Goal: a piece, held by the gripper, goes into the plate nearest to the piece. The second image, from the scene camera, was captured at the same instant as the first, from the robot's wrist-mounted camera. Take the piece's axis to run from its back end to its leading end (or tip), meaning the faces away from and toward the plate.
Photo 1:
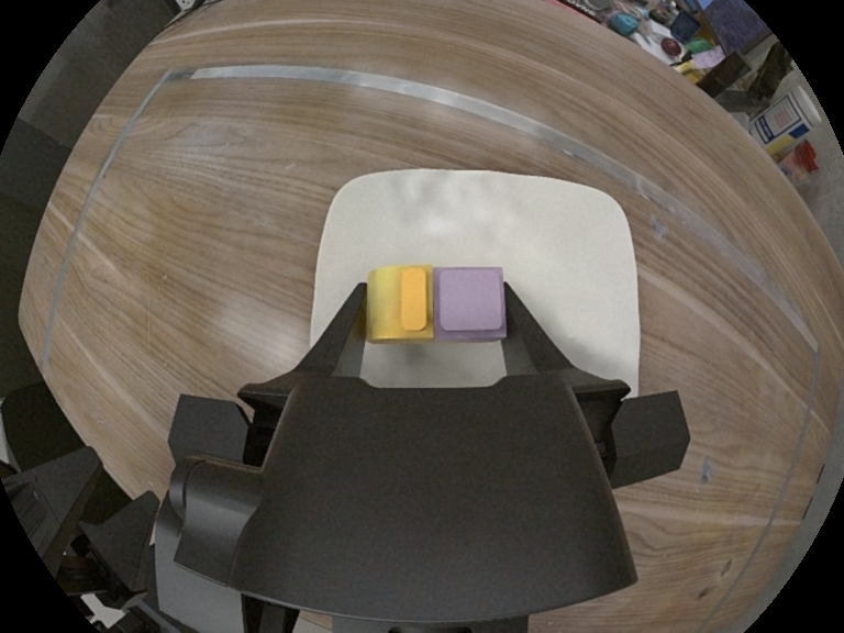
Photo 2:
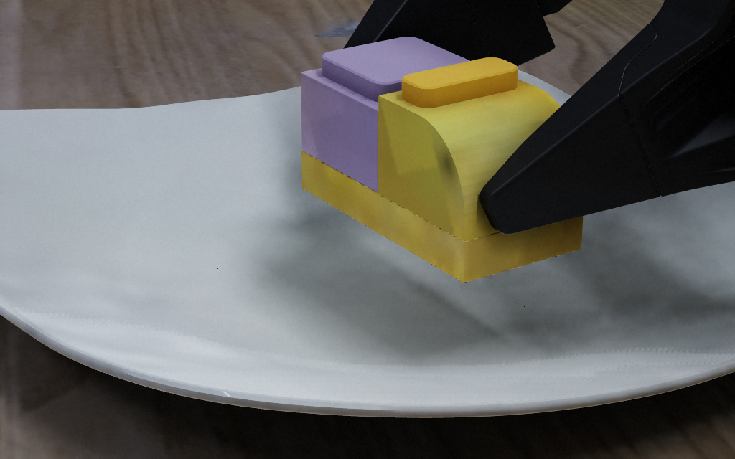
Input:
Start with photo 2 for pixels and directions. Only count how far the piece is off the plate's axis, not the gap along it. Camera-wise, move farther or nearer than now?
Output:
Farther
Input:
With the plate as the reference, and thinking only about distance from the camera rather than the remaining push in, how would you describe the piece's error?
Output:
Closer to the camera than the target
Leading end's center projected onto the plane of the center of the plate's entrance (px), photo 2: (432, 274)
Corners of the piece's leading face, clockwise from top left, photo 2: (302, 188), (413, 162), (581, 249), (463, 283)
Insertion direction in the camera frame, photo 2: [-0.05, 0.94, 0.34]
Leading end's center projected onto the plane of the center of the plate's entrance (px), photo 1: (432, 315)
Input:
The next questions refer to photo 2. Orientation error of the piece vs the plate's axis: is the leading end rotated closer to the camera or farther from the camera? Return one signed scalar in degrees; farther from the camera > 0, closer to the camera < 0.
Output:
3
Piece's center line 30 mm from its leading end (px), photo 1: (433, 301)
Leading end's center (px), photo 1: (432, 313)
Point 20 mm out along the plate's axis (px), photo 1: (499, 335)
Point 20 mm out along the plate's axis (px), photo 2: (397, 143)
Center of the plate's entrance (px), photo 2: (393, 220)
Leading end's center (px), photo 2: (436, 218)
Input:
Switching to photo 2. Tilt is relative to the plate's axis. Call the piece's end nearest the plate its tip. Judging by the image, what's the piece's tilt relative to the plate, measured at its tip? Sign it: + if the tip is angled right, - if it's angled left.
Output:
3°
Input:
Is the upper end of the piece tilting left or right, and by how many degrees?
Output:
Left, 3 degrees
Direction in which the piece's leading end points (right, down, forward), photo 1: [0.03, 0.16, 0.99]
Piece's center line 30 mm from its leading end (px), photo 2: (438, 92)
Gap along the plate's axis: 13.7 mm
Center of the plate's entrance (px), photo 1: (491, 336)
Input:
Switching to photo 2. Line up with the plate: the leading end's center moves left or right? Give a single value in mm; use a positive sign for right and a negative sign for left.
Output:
-10.1
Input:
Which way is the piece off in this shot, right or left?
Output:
It's off to the right.
